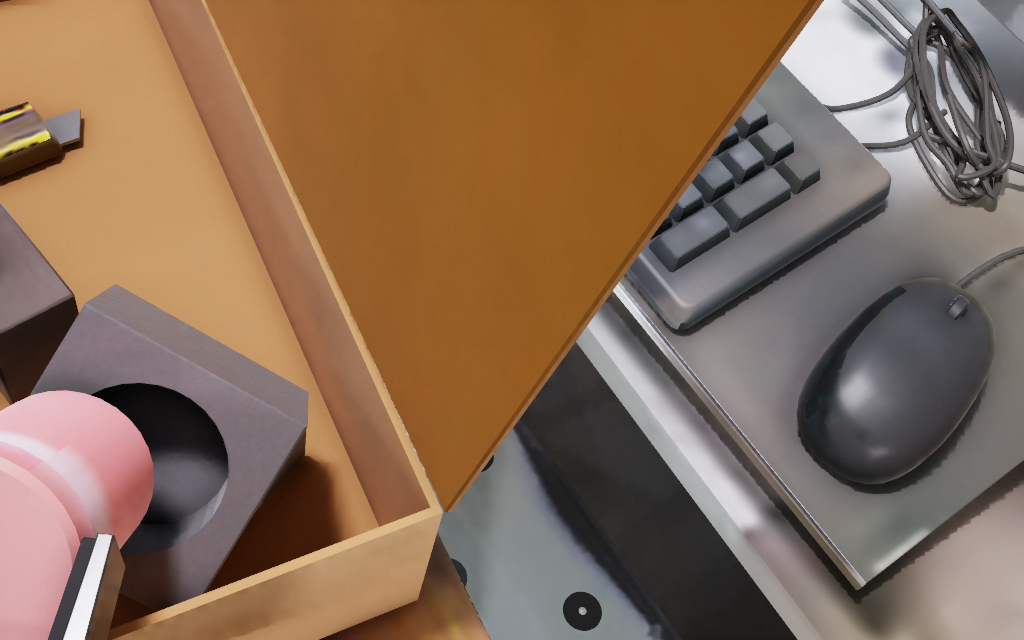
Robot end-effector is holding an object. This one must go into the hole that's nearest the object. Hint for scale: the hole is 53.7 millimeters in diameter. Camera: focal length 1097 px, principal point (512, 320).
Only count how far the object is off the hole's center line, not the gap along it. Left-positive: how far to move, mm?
-20 mm
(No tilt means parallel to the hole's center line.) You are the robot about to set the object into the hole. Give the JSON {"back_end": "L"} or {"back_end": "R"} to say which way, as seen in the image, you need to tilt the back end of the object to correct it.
{"back_end": "R"}
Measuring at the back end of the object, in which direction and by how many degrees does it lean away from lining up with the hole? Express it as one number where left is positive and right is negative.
+7.5°
